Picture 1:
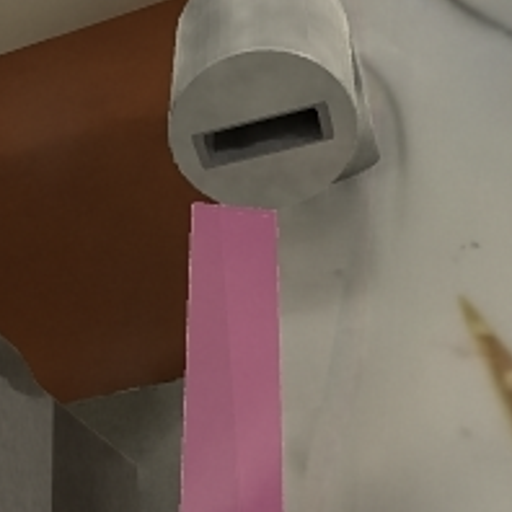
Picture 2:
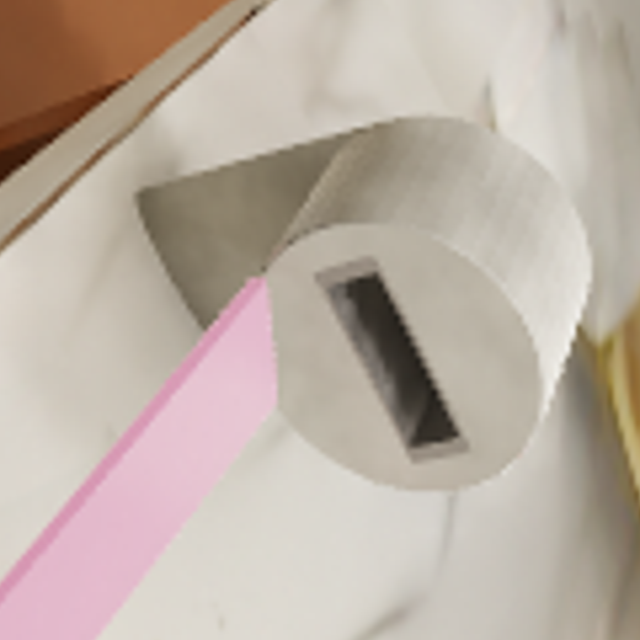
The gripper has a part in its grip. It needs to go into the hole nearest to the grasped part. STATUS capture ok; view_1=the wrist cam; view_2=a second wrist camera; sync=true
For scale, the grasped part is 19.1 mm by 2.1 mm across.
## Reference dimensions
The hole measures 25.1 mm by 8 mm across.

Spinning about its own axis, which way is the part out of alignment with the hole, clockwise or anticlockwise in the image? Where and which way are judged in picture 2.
It's out clockwise.

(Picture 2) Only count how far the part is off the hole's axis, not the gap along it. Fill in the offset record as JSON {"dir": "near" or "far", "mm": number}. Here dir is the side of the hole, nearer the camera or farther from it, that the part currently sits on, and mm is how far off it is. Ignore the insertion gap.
{"dir": "far", "mm": 4.1}

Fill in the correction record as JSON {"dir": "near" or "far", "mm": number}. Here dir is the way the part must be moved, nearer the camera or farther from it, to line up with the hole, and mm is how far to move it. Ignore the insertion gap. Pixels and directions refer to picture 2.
{"dir": "near", "mm": 4.1}

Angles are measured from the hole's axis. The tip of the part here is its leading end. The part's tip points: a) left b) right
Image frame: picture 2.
b

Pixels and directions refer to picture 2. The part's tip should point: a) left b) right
a

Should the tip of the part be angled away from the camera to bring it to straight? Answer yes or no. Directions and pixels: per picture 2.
yes

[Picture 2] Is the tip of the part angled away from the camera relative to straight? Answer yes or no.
no
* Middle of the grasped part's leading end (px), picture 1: (234, 208)
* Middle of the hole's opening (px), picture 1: (262, 136)
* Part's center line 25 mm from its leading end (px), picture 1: (233, 295)
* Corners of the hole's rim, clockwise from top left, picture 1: (201, 135), (316, 106), (323, 138), (212, 165)
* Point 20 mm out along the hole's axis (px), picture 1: (263, 198)
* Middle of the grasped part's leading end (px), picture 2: (266, 338)
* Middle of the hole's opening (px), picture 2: (394, 362)
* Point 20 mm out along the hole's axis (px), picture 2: (354, 440)
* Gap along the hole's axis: 5.2 mm
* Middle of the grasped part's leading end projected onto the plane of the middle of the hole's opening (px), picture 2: (278, 320)
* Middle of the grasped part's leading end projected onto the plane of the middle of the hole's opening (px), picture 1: (234, 193)

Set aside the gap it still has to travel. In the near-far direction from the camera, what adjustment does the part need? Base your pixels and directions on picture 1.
Move it nearer the camera.

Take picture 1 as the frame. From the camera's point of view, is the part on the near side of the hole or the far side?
The far side.
